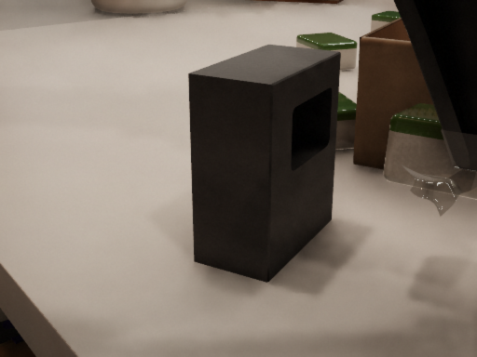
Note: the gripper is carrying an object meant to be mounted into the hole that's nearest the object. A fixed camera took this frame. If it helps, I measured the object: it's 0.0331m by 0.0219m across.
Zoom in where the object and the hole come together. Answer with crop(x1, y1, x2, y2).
crop(247, 10, 477, 240)
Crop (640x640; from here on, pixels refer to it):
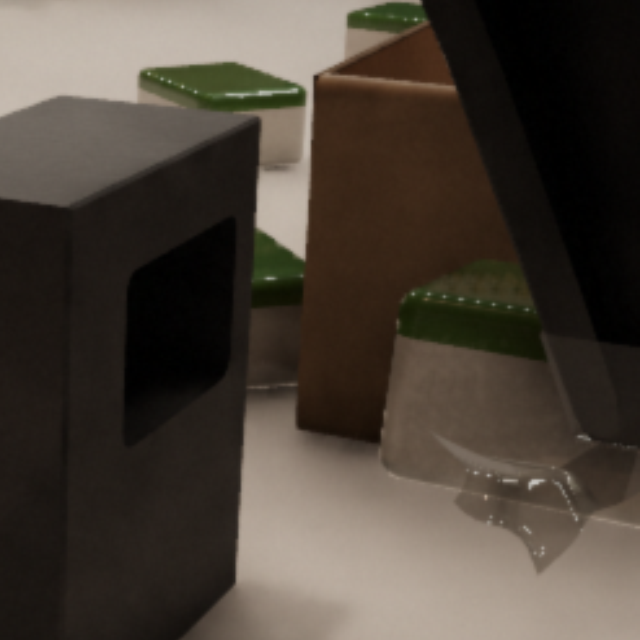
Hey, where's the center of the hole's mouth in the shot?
[182, 328]
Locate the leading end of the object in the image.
[422, 360]
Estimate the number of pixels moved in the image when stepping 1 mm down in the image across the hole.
7.9
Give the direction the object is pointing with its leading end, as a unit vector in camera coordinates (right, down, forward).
[-0.88, -0.20, 0.44]
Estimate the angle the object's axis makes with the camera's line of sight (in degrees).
76 degrees
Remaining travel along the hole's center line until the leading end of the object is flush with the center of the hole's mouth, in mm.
32 mm
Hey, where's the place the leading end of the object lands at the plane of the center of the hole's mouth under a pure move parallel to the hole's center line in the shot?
[178, 320]
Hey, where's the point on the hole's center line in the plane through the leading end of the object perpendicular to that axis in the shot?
[425, 368]
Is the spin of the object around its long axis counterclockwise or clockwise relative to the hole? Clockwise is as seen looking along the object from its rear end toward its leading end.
Clockwise
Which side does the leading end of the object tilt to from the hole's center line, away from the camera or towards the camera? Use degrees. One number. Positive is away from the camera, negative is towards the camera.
-1
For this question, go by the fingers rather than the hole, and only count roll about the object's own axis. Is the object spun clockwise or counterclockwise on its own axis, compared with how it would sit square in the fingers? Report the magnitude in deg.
Clockwise, 6 degrees
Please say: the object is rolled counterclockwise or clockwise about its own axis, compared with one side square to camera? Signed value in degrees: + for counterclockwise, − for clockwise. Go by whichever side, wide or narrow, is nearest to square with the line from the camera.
12
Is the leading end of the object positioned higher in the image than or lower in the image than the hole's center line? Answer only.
Higher
